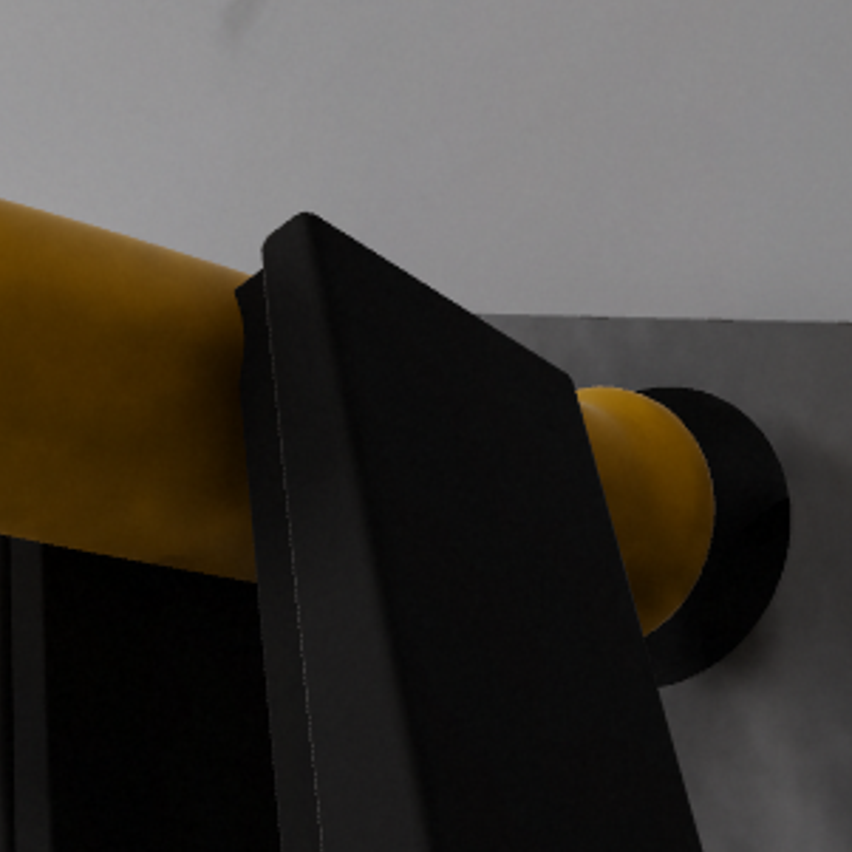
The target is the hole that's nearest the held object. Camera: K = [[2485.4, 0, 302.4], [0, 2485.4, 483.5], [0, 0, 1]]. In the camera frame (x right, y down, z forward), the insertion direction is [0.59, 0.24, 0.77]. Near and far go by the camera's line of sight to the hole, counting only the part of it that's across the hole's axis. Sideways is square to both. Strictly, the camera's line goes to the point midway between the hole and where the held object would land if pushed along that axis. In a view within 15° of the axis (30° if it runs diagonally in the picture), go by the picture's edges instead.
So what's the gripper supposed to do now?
Tilt the held object's tail end 6 degrees toward the top of the picture, pivoting on its leading end. Then guide it straight in.
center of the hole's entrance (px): (647, 536)
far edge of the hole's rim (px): (531, 482)
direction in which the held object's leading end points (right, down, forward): [0.66, 0.15, 0.74]
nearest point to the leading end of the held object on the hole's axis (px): (612, 520)
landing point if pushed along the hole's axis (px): (645, 538)
